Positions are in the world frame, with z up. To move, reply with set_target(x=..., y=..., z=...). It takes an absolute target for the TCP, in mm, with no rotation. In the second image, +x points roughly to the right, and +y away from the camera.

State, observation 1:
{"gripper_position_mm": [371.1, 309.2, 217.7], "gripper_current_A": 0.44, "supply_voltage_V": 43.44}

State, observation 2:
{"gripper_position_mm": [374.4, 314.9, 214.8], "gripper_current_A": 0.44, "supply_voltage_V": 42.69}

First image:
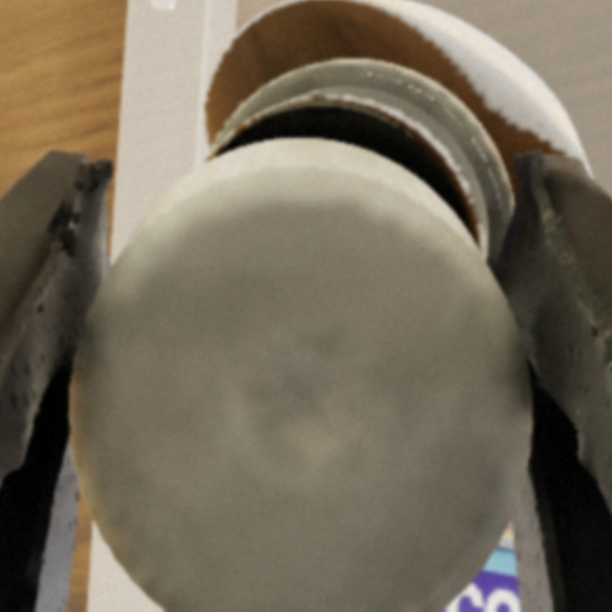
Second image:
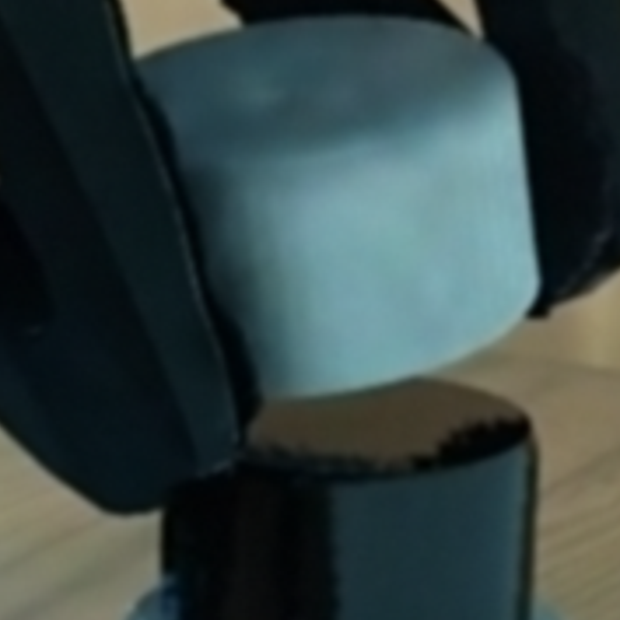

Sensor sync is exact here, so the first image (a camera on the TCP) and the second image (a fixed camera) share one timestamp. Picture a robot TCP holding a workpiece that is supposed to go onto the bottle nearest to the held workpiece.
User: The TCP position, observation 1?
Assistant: [371.1, 309.2, 217.7]

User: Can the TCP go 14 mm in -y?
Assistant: set_target(x=374.4, y=300.9, z=214.8)

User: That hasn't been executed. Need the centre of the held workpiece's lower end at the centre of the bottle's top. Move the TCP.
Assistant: set_target(x=377.3, y=310.7, z=208.4)

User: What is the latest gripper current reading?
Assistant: 0.44 A
